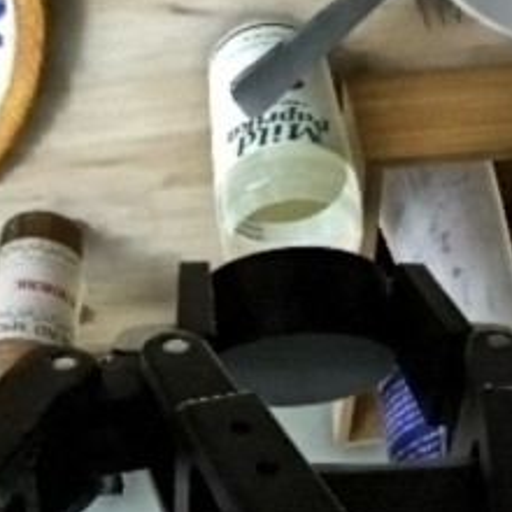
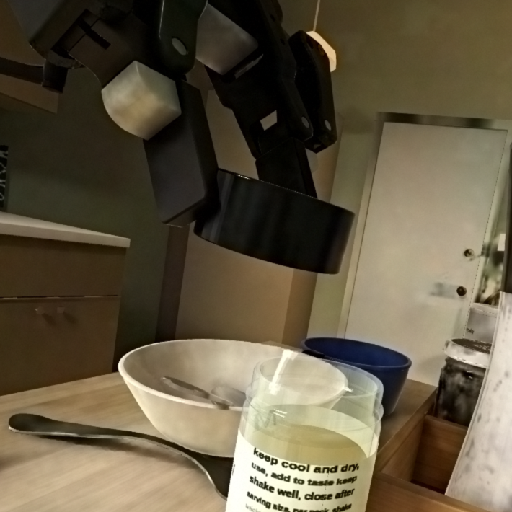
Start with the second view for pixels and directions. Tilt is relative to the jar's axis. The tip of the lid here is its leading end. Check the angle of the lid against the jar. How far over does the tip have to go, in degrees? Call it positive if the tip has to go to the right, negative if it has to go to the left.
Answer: +6°
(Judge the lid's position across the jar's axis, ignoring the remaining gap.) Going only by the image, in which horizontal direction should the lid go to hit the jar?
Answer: Rightward
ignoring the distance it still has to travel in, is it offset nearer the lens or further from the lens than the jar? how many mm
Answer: further from the lens, 9 mm
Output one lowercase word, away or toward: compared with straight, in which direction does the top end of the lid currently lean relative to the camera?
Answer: toward
